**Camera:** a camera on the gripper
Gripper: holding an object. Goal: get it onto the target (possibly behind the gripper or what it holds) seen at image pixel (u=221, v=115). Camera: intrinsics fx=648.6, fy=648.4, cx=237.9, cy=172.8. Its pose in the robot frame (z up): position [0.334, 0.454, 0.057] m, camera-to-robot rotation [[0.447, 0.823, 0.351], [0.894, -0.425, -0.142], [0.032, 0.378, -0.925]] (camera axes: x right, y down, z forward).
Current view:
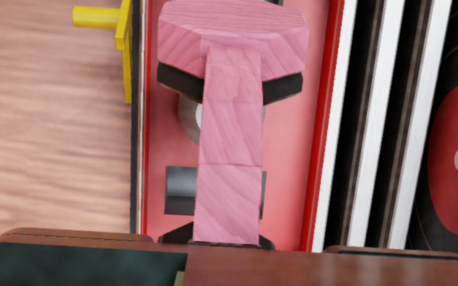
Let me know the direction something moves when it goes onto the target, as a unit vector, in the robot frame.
[0.00, 0.00, -1.00]
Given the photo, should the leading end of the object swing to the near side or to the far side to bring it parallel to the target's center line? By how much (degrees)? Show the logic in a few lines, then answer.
If it were straight, the object would be seen about 20° from end-on
It's seen about 25° from end-on
Its rear end leans 25 - 20 = 5° to the far side, so its leading end points to the near side
Answer: 5 degrees to the far side
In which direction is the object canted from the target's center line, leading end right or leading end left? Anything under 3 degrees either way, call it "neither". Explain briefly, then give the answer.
Leading end at (223, 144)
50 mm back along its center line: (221, 214)
If it were straight, that would be at (225, 200)
The difference has a component of 4.2 px left
At about 3.33 px/mm, that's 4.2 / 3.33 = 1.3 mm
Its rear end leans asin(1.3 / 50) = 1° that way, so its leading end points right
Answer: neither
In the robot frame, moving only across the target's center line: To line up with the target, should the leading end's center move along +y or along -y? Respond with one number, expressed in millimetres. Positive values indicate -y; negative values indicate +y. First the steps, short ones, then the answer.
Move right ≈ -0.2 mm, along [0.43, 0.90, 0.00]
Move to the far side ≈ 0.1 mm, along [0.90, -0.43, 0.00]
y: -0.2 × 0.9 + 0.1 × -0.43 = -0.2 mm
Answer: 0.2
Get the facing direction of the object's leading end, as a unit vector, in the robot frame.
[-0.07, 0.06, -1.00]
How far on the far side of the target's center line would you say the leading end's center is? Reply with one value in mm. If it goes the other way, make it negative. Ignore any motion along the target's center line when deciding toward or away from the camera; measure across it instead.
-0.1
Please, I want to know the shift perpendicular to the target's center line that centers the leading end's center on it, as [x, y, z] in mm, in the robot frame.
[0.0, -0.2, 0.0]
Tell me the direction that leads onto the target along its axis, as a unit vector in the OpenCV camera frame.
[-0.03, -0.38, 0.93]
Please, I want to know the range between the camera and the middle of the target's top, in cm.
27.5 cm
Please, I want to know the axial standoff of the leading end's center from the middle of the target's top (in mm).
36.7
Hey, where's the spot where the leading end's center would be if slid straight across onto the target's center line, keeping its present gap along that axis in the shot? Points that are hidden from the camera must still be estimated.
(222, 144)
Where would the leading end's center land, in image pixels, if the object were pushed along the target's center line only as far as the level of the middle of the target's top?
(222, 115)
